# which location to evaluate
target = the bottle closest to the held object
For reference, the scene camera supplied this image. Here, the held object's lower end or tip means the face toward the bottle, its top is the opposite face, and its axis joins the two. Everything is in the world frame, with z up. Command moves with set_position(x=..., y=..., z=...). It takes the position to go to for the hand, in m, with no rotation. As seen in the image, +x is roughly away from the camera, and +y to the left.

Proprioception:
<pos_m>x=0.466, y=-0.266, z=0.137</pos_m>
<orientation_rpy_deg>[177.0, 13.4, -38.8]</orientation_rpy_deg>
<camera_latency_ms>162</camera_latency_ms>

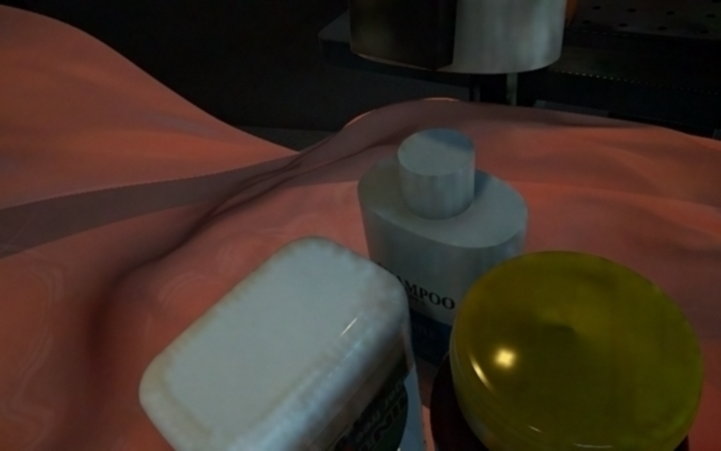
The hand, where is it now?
x=0.466, y=-0.266, z=0.137
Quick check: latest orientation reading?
[177.0, 13.4, -38.8]
